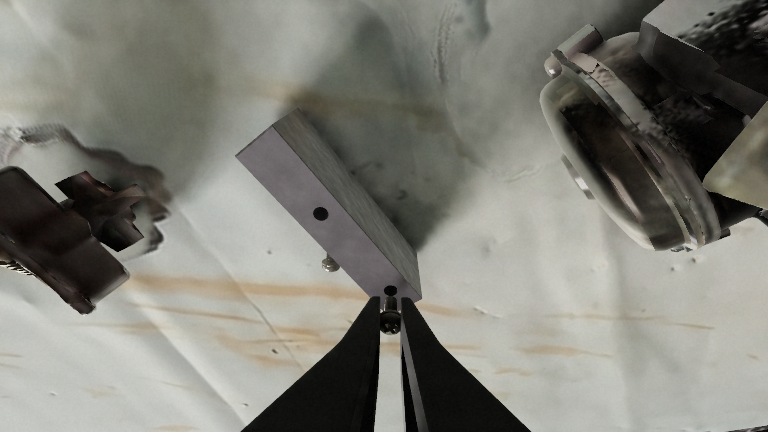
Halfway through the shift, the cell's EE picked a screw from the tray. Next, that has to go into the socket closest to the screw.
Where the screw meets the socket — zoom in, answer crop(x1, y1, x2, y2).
crop(340, 240, 440, 340)
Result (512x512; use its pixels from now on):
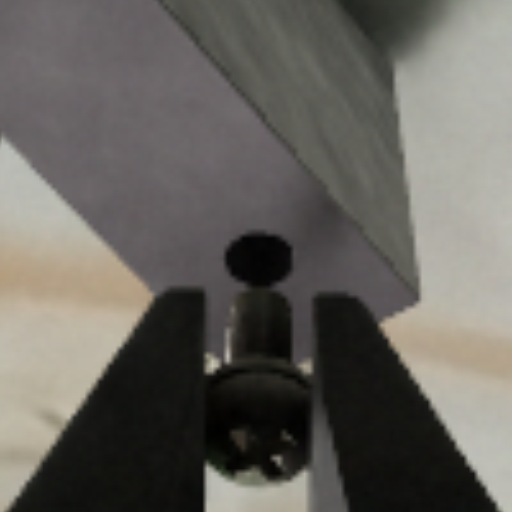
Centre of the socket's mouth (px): (259, 259)
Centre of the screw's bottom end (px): (260, 308)
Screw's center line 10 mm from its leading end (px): (259, 404)
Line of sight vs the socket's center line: 41 degrees
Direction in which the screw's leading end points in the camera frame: [0.03, -0.43, 0.90]
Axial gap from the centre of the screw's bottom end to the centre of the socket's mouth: 3 mm
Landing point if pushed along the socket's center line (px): (260, 278)
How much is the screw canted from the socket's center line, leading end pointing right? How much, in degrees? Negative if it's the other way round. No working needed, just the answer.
1
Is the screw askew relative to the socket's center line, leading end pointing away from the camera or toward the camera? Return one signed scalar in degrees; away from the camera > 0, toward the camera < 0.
2
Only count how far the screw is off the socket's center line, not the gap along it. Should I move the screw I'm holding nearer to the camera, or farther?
I should move it nearer.
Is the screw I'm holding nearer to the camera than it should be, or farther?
It's farther than it should be.
